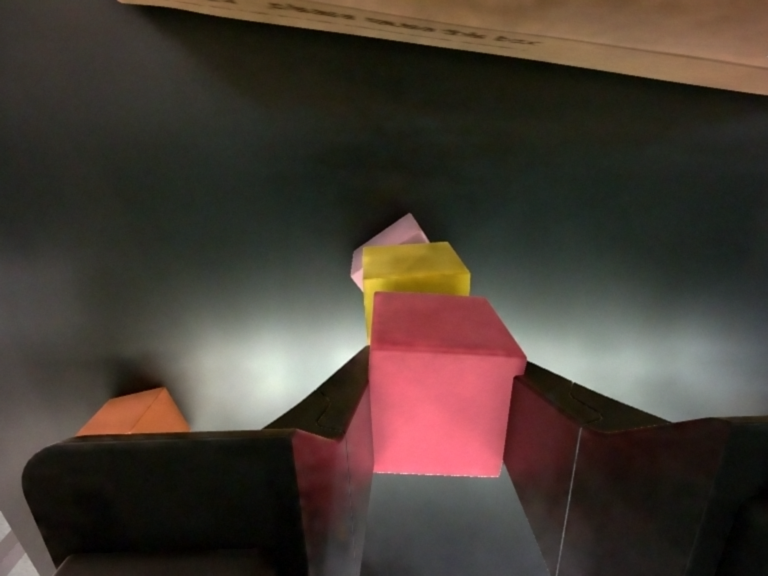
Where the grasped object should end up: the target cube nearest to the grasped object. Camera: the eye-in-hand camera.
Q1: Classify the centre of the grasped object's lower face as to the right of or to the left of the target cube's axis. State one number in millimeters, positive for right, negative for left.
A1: 0

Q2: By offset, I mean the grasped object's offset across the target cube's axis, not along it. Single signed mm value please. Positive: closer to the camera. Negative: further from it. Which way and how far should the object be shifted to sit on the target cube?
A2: 4

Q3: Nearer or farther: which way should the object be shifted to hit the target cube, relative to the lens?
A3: Nearer

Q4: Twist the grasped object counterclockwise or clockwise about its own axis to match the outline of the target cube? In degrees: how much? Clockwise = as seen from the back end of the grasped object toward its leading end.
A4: 6.7° counterclockwise

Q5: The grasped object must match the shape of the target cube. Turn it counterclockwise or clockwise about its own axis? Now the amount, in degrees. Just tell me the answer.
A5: 6.7° counterclockwise

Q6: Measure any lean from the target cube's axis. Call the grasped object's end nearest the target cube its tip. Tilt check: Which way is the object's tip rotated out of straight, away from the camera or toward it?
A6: The tip is rotated 2.8° away from the camera.

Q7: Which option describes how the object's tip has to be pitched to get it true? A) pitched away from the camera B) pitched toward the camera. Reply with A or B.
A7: B

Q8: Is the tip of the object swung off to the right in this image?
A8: Yes.

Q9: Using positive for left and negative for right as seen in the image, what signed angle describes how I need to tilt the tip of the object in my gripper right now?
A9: 1.8°

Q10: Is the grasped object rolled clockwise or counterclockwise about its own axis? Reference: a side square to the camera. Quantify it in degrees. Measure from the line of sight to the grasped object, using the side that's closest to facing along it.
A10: 16.5° clockwise

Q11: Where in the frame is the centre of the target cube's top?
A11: (417, 323)

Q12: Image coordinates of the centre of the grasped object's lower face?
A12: (423, 343)

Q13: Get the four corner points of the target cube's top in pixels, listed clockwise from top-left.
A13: (361, 278), (471, 271), (466, 362), (369, 369)

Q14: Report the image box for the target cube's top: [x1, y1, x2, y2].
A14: [361, 271, 471, 369]

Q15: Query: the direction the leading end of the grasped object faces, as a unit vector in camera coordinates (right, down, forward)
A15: [0.00, -0.36, 0.93]

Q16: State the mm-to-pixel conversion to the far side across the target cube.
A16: 2.6

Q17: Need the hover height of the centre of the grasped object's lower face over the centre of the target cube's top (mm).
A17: 6

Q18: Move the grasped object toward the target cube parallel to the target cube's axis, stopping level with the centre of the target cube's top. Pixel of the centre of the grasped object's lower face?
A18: (421, 333)

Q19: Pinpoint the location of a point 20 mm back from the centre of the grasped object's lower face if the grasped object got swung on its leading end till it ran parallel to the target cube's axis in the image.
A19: (434, 383)
